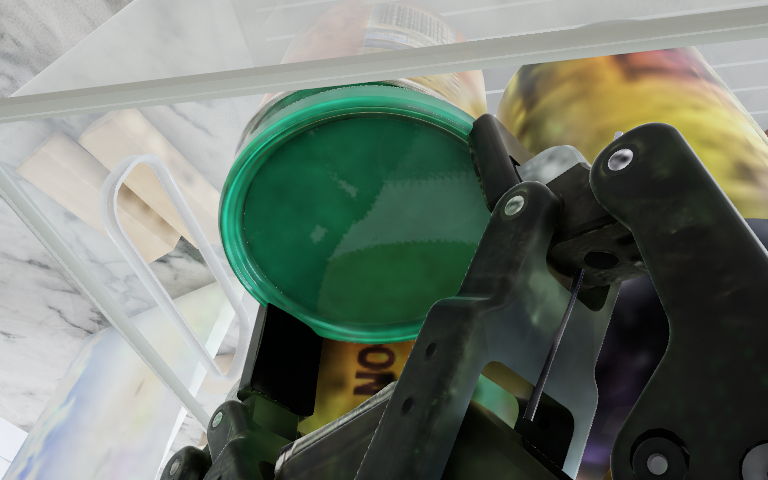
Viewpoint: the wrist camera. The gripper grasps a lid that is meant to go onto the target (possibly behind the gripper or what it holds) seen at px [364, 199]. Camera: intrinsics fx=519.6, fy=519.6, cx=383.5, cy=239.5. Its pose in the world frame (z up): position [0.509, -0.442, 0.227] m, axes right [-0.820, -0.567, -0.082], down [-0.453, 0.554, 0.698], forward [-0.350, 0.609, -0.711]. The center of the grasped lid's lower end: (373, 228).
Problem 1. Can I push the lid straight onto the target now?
No. Swing the lid's tail end 4.1 deg to the left and 6.9 deg away from the viewer, pivoting on its leading end. Shift the lid 4 mm to the left and 5 mm away from the viewer. Then guide it straight on.

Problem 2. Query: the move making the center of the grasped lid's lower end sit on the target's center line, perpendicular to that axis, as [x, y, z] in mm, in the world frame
[1.3, 6.4, 0.0]

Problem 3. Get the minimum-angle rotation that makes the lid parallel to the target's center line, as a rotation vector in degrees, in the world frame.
[-8, 1, 0]

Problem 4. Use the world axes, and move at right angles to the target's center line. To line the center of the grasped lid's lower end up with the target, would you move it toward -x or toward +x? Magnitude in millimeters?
+x, 1 mm
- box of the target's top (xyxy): [233, 75, 499, 284]
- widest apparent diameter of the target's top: 270 px
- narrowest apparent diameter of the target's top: 208 px
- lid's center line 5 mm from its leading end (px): (373, 239)
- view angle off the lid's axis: 37.0 deg
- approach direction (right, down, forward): [0.08, -0.70, 0.71]
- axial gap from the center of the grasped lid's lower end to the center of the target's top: 18 mm
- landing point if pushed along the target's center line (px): (379, 189)
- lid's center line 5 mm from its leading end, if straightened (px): (371, 240)
